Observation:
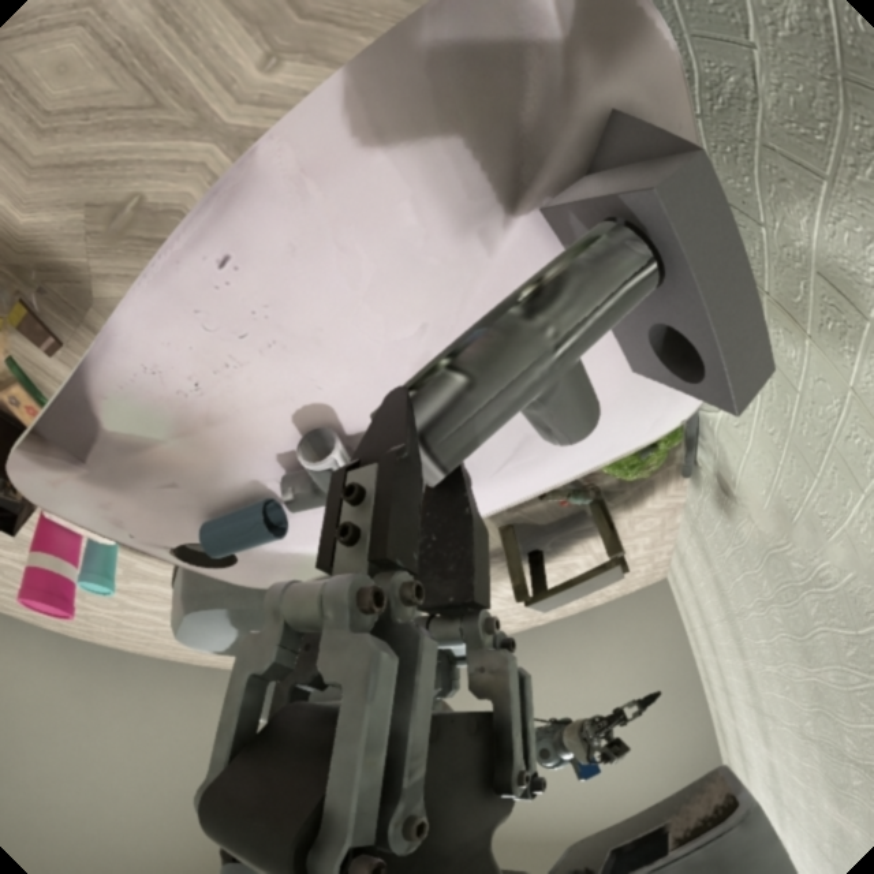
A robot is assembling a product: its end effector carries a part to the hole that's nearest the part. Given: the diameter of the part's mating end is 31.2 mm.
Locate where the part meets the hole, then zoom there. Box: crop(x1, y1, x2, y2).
crop(320, 130, 730, 540)
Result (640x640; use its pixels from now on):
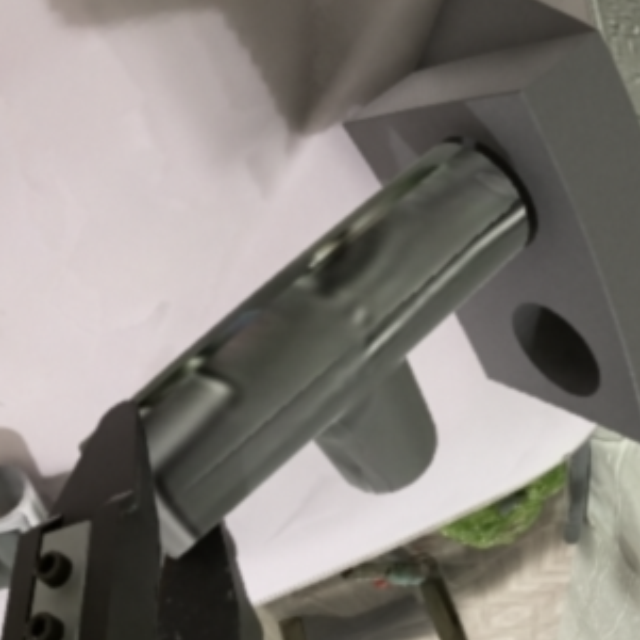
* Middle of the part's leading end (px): (476, 198)
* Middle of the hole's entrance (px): (484, 193)
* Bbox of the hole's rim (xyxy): [434, 136, 537, 248]
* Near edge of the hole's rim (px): (513, 168)
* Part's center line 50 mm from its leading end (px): (328, 325)
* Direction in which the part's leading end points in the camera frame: [0.75, -0.66, -0.03]
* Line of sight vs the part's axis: 56 degrees

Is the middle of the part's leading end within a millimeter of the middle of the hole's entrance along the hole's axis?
No
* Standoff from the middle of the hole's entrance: 5 mm
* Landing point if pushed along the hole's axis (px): (488, 188)

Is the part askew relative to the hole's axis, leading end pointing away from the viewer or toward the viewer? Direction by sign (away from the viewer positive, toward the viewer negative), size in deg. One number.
1

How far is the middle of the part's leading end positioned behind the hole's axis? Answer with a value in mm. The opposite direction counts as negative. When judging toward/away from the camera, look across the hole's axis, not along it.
-3

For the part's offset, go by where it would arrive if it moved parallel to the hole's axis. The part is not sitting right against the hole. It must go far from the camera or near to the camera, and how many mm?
Far from the camera, by 3 mm.

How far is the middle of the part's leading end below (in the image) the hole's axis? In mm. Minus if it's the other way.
0
